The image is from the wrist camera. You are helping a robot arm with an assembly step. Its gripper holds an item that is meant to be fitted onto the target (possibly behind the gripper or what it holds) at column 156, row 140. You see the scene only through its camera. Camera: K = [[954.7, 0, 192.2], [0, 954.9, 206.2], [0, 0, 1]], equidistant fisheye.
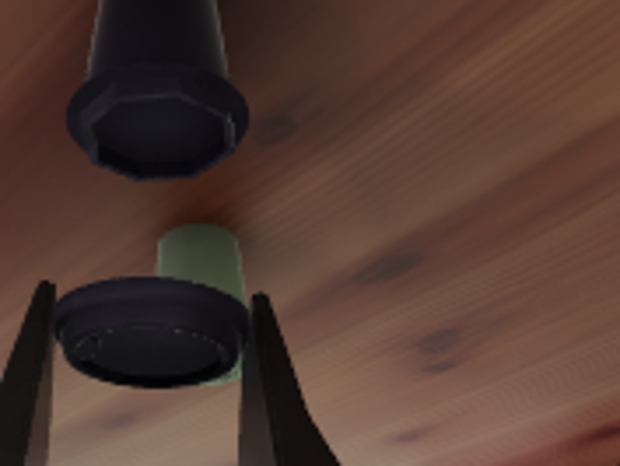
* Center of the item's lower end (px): [151, 321]
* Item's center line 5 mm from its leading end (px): [150, 347]
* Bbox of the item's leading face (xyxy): [50, 275, 253, 359]
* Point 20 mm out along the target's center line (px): [156, 231]
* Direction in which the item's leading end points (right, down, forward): [0.01, -0.86, 0.52]
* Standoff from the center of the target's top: 34.5 mm
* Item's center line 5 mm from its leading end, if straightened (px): [151, 347]
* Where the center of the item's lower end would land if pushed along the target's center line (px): [151, 160]

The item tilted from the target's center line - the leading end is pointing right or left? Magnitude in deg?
2.1° right

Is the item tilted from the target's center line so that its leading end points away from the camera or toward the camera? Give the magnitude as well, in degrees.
0.2° toward

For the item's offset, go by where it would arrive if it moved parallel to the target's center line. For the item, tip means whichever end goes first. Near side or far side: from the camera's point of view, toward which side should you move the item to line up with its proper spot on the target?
Near side

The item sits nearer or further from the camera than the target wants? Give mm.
Further, 7.1 mm.
